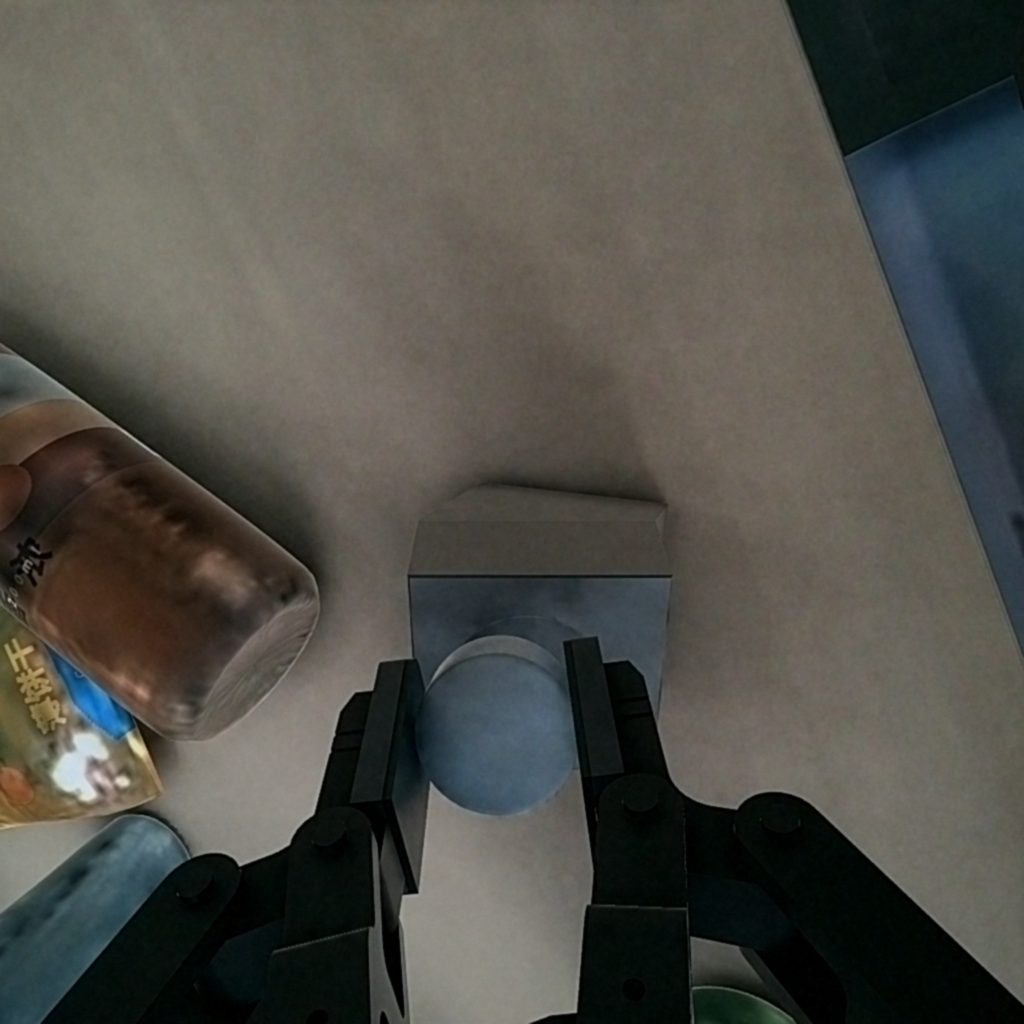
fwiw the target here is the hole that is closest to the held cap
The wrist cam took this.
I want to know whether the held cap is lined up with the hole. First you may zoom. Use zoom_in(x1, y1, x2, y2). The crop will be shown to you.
zoom_in(290, 500, 740, 950)
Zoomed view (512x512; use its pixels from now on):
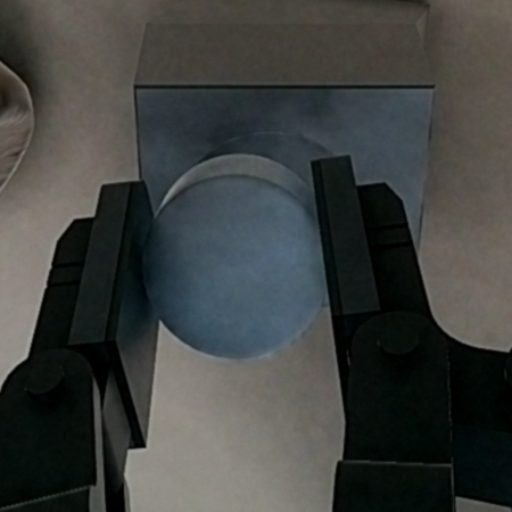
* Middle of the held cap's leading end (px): (240, 236)
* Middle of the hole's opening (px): (269, 202)
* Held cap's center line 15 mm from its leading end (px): (235, 264)
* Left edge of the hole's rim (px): (184, 203)
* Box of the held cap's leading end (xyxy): [156, 152, 326, 320]
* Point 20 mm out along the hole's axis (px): (271, 272)
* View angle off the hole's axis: 38°
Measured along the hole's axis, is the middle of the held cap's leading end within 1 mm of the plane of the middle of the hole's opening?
No
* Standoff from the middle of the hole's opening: 0.0218 m
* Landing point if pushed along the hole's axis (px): (241, 162)
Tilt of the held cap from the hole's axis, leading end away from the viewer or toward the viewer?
Away
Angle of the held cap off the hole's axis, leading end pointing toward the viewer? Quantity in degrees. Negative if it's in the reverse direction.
-23
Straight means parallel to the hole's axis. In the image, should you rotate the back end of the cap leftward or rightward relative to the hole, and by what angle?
Rightward, 2°
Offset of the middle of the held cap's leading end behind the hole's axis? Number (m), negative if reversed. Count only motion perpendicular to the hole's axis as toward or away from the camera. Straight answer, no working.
-0.0096
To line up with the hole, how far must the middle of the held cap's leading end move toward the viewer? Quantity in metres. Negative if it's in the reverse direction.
-0.0096
